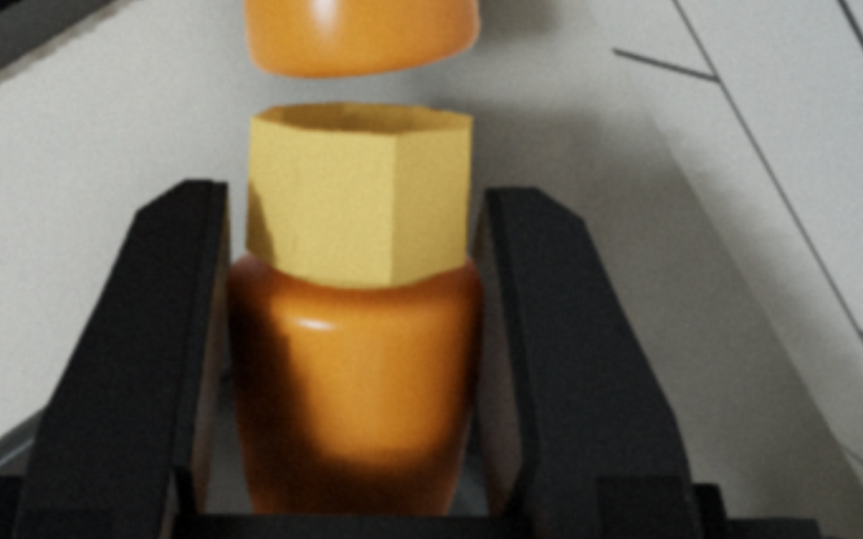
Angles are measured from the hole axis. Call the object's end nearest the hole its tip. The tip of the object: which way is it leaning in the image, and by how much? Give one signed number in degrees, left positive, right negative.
-8.7°
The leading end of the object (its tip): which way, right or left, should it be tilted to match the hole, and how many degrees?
Left, 8.7°
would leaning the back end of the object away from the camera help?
yes
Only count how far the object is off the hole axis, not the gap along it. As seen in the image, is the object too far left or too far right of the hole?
Too far left
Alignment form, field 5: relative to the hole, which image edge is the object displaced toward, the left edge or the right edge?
Left edge
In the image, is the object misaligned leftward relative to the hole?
Yes
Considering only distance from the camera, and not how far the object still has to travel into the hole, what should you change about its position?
Move it farther from the camera
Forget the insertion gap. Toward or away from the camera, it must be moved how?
Away from the camera
